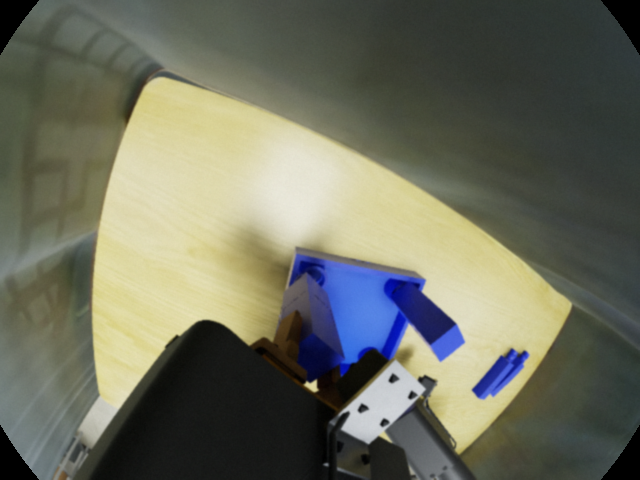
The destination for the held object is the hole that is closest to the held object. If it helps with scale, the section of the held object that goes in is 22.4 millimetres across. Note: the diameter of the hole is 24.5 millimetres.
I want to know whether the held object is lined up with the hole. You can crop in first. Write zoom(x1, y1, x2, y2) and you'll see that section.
zoom(260, 260, 360, 360)
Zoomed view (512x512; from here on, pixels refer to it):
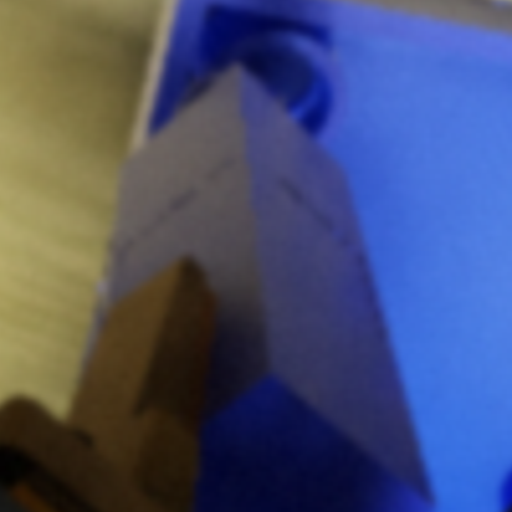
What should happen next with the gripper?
Shift the held object 10 mm right and 3 mm away from the camera. Then push it straight in.
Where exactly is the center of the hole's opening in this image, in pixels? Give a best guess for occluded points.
(274, 101)
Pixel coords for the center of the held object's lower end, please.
(228, 115)
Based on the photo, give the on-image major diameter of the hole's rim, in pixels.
117
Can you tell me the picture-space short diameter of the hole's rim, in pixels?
106
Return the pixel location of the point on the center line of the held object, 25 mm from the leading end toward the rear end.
(233, 167)
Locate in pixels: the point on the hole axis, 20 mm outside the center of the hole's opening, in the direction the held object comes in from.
(284, 140)
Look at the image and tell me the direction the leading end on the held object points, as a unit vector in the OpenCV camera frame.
[-0.09, -0.23, 0.97]
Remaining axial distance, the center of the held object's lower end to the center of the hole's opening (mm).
Can't tell exactly at this size: probably 0 to 25 mm. A closer look would settle it.
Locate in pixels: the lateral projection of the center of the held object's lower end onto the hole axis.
(278, 117)
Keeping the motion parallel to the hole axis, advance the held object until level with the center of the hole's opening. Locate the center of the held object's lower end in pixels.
(226, 99)
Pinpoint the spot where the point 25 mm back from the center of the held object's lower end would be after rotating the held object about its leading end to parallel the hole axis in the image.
(237, 167)
